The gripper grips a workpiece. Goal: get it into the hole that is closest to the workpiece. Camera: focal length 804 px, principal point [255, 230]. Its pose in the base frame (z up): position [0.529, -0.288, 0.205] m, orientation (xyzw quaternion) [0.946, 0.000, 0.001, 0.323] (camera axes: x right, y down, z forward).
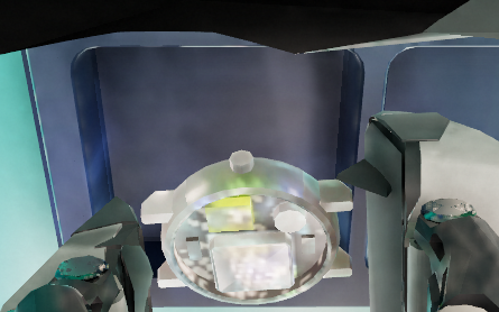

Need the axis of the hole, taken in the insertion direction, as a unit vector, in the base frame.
[0.00, 0.00, -1.00]

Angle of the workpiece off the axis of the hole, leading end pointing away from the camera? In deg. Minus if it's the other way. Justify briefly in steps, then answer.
Leading end at [250, 217]
10 mm back along its center line: [250, 251]
If it were straight, that would be at [250, 246]
The difference has a component of 5.5 px further from the camera
At about 3.78 px/mm, that's 5.5 / 3.78 = 1.5 mm
Its back end leans asin(1.5 / 10) = 9° that way, so its leading end points nearer to the camera
=> -9

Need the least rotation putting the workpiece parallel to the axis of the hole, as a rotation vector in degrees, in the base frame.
[-8, -1, 0]

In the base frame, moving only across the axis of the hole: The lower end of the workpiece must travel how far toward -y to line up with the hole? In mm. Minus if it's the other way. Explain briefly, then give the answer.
Move to the right ≈ -6.9 mm, along [1.00, -0.04, 0.00]
Move further from the camera ≈ 0.5 mm, along [-0.04, -1.00, 0.00]
y: -6.9 × -0.04 + 0.5 × -1.0 = -0.2 mm
=> 0.2

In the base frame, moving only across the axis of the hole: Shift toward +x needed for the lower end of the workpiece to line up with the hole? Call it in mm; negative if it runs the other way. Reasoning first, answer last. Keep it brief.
Move to the right ≈ -6.9 mm, along [1.00, -0.04, 0.00]
Move further from the camera ≈ 0.5 mm, along [-0.04, -1.00, 0.00]
x: -6.9 × 1.0 + 0.5 × -0.04 = -6.9 mm
=> -6.9

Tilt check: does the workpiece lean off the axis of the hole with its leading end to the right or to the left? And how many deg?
1° left

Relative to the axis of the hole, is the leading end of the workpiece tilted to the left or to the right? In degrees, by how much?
1° left

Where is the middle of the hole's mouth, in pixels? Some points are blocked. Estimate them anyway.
[220, 173]

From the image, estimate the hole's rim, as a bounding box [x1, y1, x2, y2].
[68, 47, 365, 276]

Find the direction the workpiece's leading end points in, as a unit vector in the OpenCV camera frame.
[-0.01, -0.72, 0.69]

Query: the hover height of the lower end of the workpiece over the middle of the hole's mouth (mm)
17.1

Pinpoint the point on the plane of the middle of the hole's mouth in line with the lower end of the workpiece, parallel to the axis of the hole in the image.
[250, 173]
